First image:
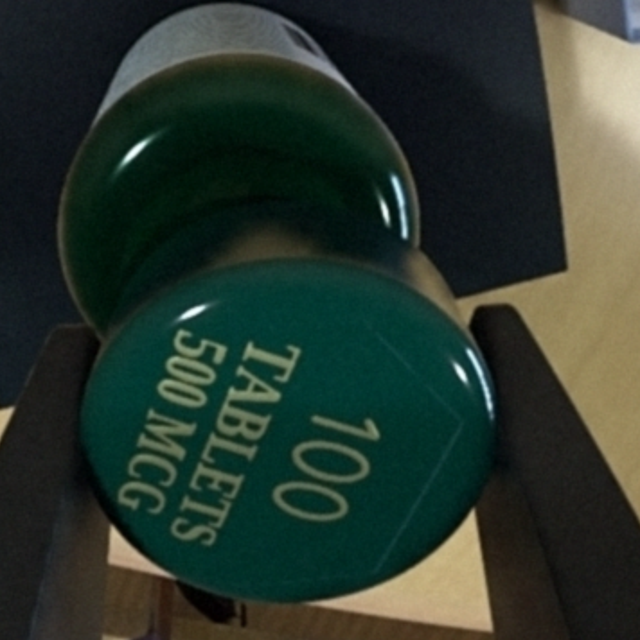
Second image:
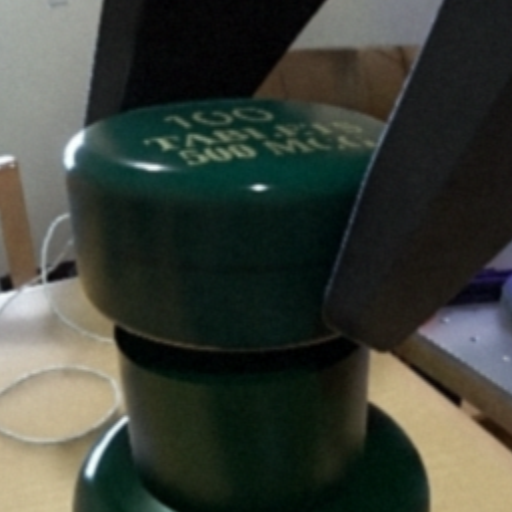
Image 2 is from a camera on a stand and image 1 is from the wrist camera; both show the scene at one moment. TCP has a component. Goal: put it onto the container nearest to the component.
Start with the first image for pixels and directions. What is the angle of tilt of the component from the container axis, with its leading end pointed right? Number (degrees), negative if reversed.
4

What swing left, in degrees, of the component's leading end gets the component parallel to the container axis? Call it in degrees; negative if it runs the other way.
4

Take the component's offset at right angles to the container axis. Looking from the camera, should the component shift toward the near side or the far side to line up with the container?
Near side

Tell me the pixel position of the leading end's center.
(286, 367)

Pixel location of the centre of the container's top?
(250, 325)

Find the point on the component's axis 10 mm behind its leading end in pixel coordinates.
(288, 418)

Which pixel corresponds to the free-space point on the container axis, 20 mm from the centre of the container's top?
(262, 424)

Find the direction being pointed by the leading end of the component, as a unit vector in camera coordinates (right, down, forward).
[0.02, -0.41, 0.91]

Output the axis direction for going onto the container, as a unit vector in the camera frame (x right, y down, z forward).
[-0.05, -0.40, 0.91]

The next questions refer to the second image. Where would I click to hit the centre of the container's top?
(241, 316)

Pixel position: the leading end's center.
(239, 269)

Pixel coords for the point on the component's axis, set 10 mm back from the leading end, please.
(239, 192)

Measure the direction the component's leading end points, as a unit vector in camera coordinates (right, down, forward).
[0.03, 0.85, 0.52]

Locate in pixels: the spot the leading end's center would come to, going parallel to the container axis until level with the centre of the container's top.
(241, 299)

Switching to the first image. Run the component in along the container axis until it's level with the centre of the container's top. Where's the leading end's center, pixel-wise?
(282, 349)
